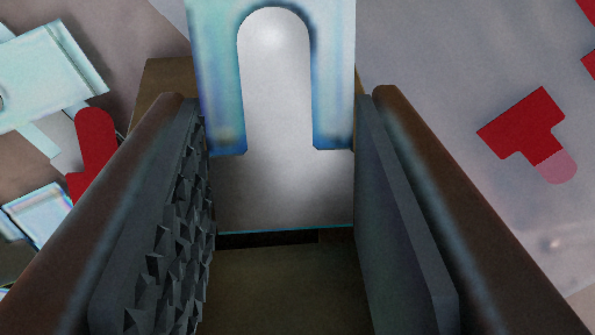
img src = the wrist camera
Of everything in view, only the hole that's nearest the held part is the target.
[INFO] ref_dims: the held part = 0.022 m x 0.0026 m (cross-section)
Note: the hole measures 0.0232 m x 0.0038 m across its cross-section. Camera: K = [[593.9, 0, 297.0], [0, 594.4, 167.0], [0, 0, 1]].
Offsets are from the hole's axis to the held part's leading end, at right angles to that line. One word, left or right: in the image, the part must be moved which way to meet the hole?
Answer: left
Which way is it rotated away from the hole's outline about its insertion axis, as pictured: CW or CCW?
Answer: CW
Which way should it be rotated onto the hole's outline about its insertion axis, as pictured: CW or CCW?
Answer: CCW
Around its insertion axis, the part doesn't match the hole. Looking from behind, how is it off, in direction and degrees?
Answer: Clockwise by 2°
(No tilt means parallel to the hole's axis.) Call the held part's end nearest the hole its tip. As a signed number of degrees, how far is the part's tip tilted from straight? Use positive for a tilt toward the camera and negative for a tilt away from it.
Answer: +2°
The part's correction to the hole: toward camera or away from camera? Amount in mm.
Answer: Away from camera, 0.7 mm.
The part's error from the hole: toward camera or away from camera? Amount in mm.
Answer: Toward camera, 0.7 mm.
